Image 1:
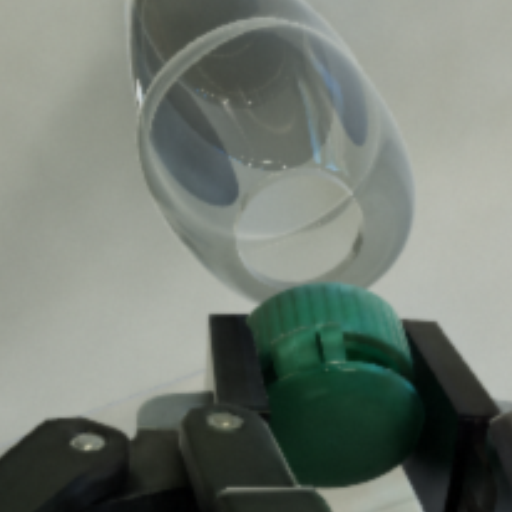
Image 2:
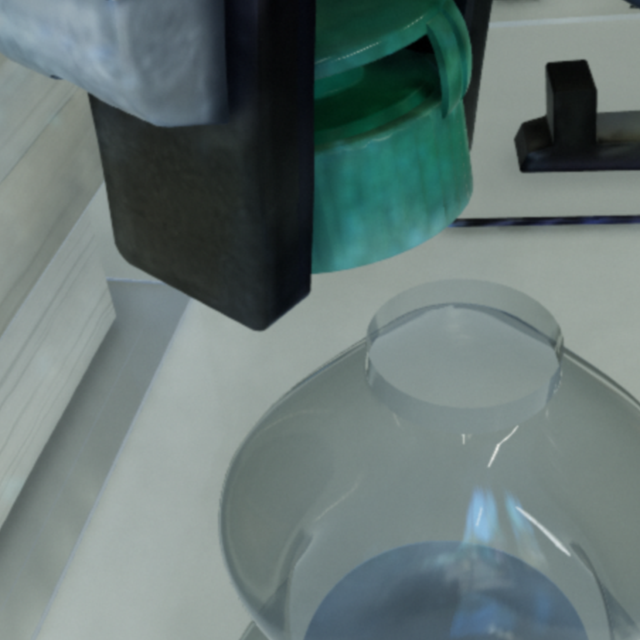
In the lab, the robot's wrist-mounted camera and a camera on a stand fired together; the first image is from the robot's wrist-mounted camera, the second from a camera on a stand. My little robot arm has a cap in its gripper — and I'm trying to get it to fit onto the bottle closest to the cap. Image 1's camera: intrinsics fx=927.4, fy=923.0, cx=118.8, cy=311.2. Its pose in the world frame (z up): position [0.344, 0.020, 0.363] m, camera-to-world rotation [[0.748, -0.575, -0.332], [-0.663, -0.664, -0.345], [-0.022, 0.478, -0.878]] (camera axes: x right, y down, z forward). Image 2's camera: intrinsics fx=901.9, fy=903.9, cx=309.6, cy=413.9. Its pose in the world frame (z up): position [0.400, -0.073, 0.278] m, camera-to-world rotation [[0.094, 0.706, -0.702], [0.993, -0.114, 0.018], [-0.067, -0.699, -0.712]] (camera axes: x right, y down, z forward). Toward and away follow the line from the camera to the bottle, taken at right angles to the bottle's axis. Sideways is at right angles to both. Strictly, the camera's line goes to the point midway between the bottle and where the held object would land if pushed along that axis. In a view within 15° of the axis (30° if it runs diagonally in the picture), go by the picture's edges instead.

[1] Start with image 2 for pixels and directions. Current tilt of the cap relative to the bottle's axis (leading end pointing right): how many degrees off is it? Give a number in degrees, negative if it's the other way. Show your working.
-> Leading end at (341, 206)
10 mm back along its center line: (323, 121)
If it were straight, that would be at (337, 124)
The difference has a component of 14.5 px left
At about 9.39 px/mm, that's 14.5 / 9.39 = 1.5 mm
Its tail end leans asin(1.5 / 10) = 9° that way, so its leading end points right
Answer: 9
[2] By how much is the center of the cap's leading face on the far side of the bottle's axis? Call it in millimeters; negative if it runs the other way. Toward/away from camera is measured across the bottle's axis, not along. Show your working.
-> Image 2: leading end at (341, 206), bottle at (461, 365)
Image 1: leading end at (318, 347), bottle at (296, 226)
Let g be the gap along the axis, d the offset away from image 2's camera, and s the offset to the right in image 2
s ≈ -14.3 mm
In image 2 it looks 17.1 mm out along the axis: 0.74 g + 0.67 d + 0.06 s = 17.1
In image 1 it looks -3.8 mm across the axis (right is positive): -0.99 d - 0.15 s = -3.8
Solving: g = 18.8 mm, d = 6.0 mm
Answer: 6.0
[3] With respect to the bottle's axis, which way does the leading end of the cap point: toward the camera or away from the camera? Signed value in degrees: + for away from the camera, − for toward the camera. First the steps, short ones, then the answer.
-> Leading end at (341, 206)
10 mm back along its center line: (323, 121)
If it were straight, that would be at (337, 124)
The difference has a component of 5.1 px away from the camera
At about 4.67 px/mm, that's 5.1 / 4.67 = 1.1 mm
Its tail end leans asin(1.1 / 10) = 6° that way, so its leading end points toward the camera
Answer: -6
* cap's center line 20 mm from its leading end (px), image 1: (334, 429)
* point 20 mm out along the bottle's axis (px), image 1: (313, 273)
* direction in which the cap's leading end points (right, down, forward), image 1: [0.03, -0.63, 0.77]
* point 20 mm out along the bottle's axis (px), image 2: (471, 226)
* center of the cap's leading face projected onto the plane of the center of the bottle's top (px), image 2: (347, 333)
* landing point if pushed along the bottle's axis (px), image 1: (301, 298)
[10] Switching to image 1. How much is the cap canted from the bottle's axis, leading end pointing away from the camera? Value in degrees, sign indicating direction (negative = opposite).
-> -10
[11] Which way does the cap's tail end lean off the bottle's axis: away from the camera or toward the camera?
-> away
